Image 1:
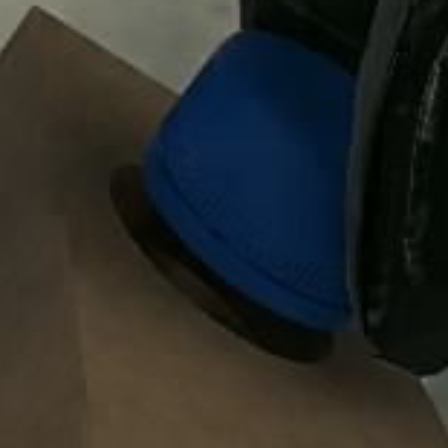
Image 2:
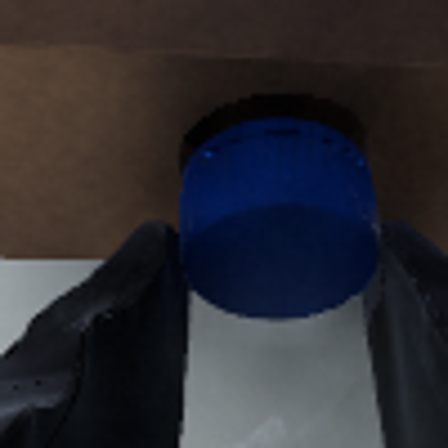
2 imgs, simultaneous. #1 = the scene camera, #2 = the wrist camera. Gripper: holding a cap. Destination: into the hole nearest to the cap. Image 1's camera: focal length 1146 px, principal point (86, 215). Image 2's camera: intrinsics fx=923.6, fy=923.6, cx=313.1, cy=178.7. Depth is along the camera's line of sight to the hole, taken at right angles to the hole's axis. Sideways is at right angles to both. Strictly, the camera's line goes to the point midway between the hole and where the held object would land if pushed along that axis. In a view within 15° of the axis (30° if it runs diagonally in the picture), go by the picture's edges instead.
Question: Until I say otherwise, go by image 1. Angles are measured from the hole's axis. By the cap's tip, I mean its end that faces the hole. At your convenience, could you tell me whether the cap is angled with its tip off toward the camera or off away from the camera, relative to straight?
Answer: Away

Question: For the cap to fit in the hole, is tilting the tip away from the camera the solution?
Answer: No

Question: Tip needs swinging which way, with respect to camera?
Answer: Toward the camera.
